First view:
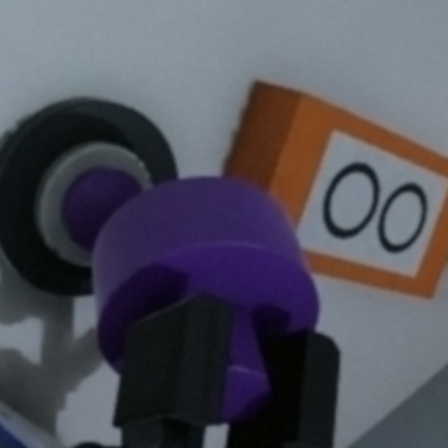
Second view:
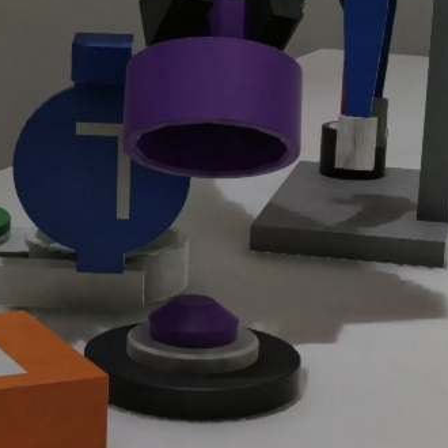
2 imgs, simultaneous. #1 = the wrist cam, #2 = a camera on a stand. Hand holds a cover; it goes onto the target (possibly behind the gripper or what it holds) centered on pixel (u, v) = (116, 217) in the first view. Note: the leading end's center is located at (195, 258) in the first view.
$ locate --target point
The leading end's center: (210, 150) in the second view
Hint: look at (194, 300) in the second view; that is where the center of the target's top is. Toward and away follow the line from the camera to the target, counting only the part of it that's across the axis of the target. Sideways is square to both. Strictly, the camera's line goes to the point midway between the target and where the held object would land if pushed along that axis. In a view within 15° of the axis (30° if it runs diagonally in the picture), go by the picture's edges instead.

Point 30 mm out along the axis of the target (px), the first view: (189, 262)
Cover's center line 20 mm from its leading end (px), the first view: (212, 338)
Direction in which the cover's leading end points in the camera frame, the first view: [-0.11, -0.63, 0.77]
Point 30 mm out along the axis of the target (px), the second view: (200, 165)
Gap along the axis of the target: 0.0333 m
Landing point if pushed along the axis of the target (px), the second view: (204, 301)
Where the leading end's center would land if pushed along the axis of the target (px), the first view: (112, 208)

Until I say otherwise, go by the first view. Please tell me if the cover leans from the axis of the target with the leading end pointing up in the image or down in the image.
Up

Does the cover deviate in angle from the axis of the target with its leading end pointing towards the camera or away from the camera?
Away

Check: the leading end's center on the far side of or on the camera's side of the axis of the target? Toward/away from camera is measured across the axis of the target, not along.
Camera's side

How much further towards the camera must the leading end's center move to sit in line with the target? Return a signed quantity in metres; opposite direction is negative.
-0.0020

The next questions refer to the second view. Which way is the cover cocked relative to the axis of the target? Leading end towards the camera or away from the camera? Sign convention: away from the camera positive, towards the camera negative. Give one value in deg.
-30

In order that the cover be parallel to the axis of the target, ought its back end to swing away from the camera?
No
